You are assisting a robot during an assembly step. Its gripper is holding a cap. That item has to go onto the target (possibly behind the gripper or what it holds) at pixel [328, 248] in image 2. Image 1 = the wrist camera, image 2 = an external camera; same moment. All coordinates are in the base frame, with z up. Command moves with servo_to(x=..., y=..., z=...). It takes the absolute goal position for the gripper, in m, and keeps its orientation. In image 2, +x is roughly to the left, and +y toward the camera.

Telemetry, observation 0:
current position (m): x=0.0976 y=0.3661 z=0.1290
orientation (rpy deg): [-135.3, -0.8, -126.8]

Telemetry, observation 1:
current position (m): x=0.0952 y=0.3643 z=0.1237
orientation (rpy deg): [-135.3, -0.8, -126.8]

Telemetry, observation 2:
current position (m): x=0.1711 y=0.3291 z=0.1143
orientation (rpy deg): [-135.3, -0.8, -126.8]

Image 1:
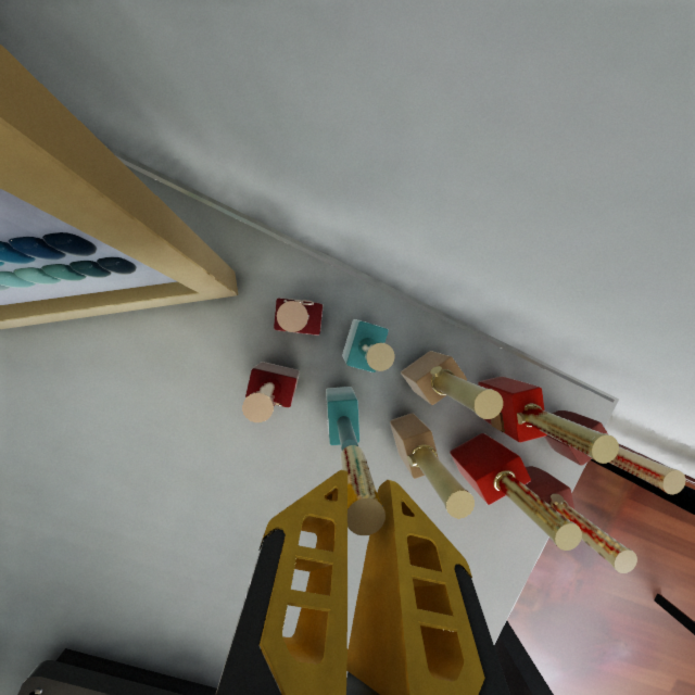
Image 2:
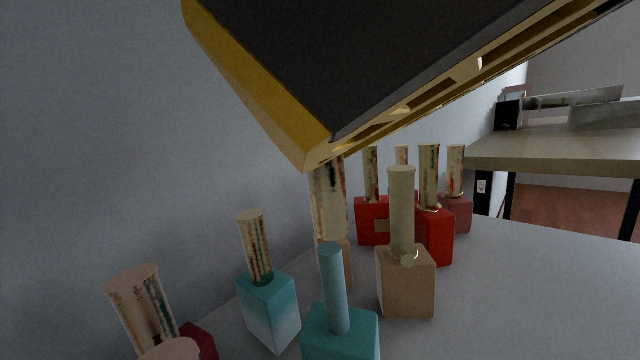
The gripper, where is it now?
x=0.1711 y=0.3291 z=0.1143
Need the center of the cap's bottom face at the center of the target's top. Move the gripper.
servo_to(x=0.1729, y=0.3289, z=0.1073)
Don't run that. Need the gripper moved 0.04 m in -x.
servo_to(x=0.1311, y=0.3291, z=0.1143)
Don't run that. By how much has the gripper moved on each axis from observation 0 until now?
x=0.0735 y=-0.0370 z=-0.0147
